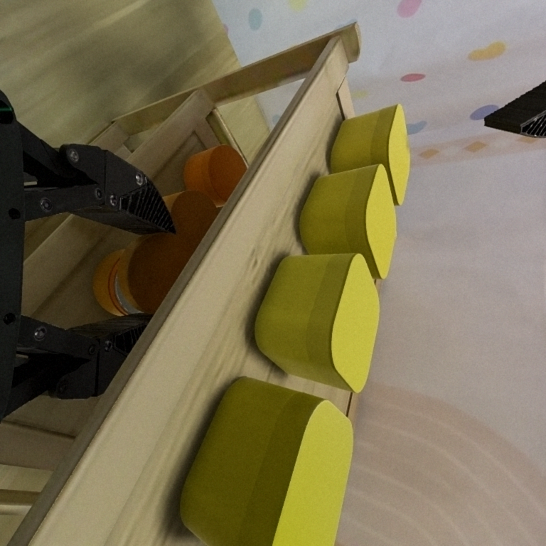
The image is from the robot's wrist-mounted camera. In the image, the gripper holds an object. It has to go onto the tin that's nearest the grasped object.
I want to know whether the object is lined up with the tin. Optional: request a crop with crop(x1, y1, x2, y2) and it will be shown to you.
crop(10, 170, 190, 350)
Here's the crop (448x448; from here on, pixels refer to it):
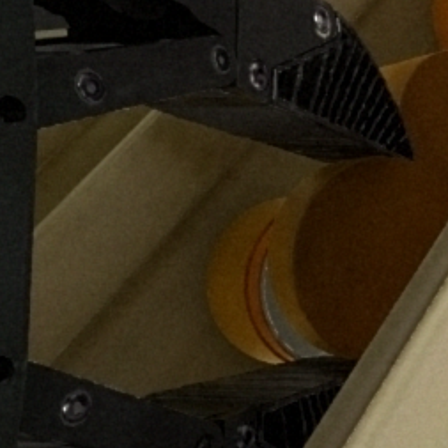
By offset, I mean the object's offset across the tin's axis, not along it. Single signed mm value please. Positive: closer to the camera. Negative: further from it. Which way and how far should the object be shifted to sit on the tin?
-6.7
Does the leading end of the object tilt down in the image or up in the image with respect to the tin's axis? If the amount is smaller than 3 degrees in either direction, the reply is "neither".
neither
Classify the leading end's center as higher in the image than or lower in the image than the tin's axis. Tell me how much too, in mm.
7.1 mm higher
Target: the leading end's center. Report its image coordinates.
(368, 258)
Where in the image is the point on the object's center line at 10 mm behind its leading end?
(392, 259)
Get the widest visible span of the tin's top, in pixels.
179
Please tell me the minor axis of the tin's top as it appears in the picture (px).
164
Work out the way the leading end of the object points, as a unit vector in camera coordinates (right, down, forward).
[-0.83, 0.00, 0.56]
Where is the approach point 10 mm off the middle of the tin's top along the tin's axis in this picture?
(372, 285)
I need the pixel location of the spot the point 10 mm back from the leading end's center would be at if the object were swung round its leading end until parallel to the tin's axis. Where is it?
(392, 259)
